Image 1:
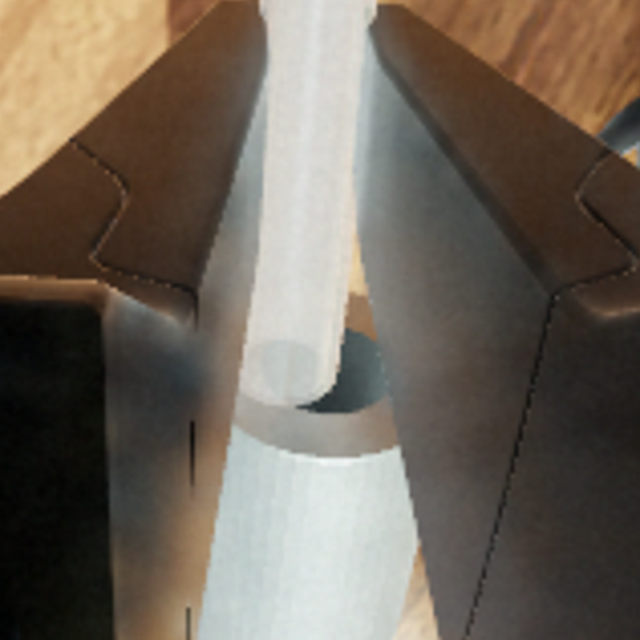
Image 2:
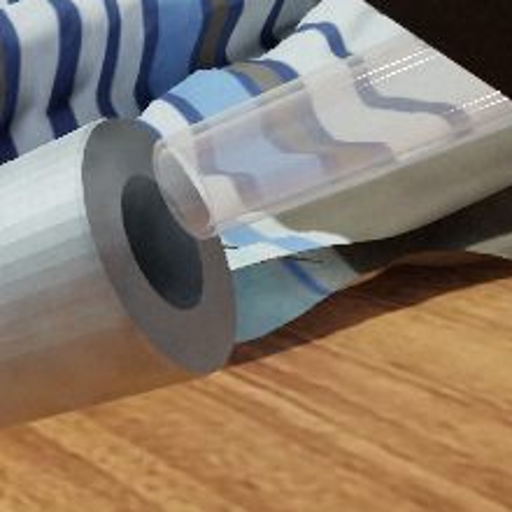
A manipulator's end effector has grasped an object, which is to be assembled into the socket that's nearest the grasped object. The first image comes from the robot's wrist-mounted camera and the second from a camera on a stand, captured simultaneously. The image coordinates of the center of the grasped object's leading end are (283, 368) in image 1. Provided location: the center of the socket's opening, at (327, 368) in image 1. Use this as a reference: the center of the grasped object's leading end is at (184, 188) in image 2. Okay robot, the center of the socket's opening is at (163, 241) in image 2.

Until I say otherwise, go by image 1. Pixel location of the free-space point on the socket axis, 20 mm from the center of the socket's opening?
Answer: (347, 215)
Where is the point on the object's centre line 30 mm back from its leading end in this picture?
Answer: (307, 120)
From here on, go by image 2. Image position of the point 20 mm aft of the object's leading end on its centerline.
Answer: (402, 100)
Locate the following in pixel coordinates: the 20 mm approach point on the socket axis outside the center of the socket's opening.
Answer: (383, 161)
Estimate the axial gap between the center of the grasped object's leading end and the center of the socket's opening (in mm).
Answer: 2 mm
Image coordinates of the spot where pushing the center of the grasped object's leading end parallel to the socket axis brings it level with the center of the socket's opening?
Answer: (162, 197)
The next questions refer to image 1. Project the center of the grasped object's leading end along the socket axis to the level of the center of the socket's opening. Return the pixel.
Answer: (281, 385)
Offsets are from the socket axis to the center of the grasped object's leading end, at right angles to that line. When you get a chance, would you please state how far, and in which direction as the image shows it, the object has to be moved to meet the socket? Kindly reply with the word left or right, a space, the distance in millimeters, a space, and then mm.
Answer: right 4 mm
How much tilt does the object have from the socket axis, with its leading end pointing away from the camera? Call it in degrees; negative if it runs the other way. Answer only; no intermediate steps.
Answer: 0
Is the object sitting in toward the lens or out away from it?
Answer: in
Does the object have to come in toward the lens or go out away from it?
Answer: out
